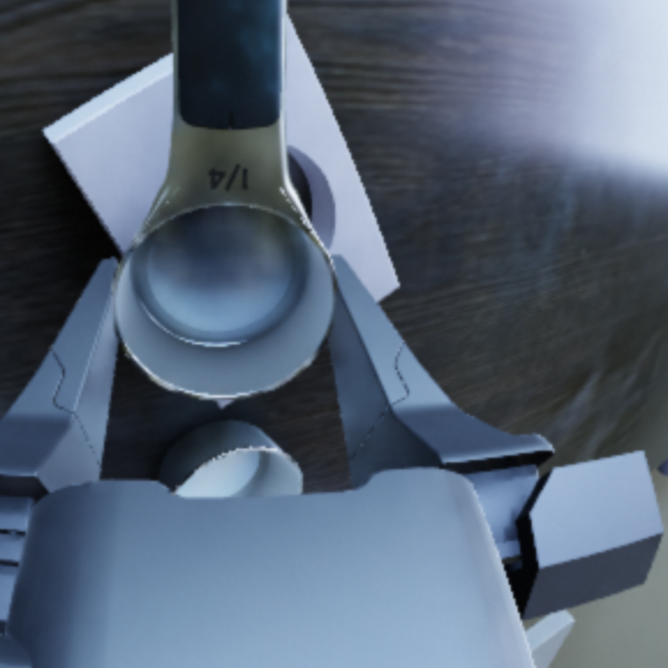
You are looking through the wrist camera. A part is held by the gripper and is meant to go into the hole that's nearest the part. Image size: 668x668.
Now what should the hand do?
Swing the part's back end 16° to the right and 6° toward the top of the picture, pivoting on its leading end. Shift the part 18.6 mm to the right and 7.0 mm toward the top of the picture. Then push it straight in.
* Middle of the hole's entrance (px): (259, 229)
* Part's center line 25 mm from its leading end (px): (225, 309)
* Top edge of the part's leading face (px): (223, 179)
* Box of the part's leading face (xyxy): [129, 180, 308, 343]
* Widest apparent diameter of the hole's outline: 175 px
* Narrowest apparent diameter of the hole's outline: 155 px
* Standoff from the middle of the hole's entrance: 13.9 mm
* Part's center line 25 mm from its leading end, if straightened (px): (252, 298)
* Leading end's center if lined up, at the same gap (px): (278, 240)
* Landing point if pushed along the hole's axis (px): (205, 253)
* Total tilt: 17°
